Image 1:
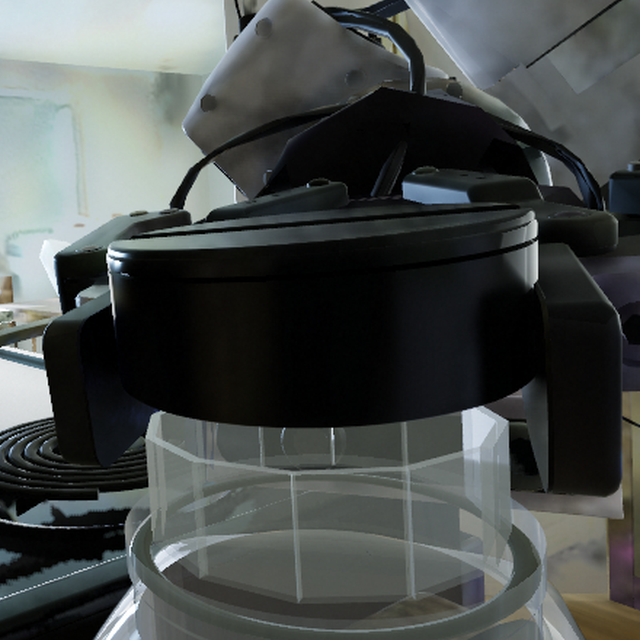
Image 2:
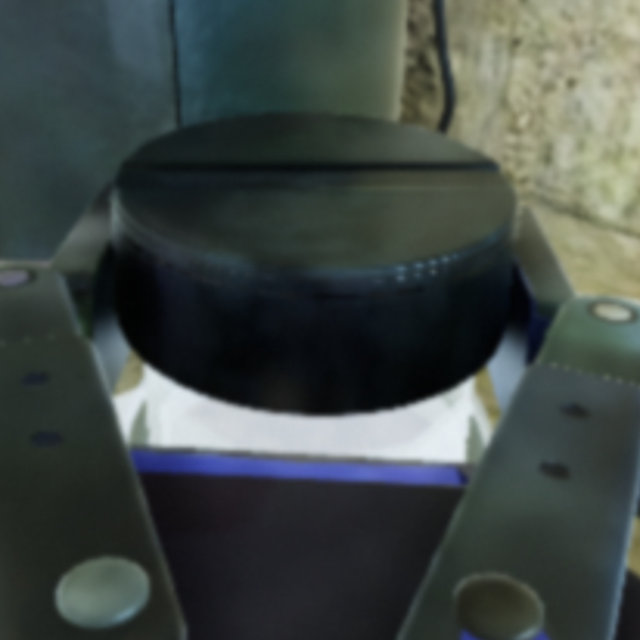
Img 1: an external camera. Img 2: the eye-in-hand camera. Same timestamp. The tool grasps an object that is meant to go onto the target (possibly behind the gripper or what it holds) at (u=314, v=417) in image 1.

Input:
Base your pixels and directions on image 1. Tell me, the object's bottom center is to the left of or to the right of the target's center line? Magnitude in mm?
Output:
right, 0.4 mm
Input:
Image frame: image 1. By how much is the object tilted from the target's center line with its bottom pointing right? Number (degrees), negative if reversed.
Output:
1
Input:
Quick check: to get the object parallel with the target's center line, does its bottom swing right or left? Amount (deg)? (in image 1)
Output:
left, 1°
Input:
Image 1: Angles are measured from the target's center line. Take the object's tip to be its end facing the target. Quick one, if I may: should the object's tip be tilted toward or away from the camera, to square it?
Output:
Toward
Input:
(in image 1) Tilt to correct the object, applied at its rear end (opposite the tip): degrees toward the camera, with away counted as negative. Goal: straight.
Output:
-5°
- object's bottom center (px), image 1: [314, 361]
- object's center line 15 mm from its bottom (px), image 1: [307, 255]
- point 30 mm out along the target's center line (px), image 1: [303, 206]
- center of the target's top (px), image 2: [312, 346]
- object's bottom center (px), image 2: [311, 299]
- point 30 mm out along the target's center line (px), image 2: [321, 164]
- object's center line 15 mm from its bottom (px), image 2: [315, 204]
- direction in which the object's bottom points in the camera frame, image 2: [-0.04, 0.93, 0.35]
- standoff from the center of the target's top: 8.2 mm
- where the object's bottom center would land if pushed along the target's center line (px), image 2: [309, 345]
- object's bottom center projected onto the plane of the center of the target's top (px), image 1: [317, 418]
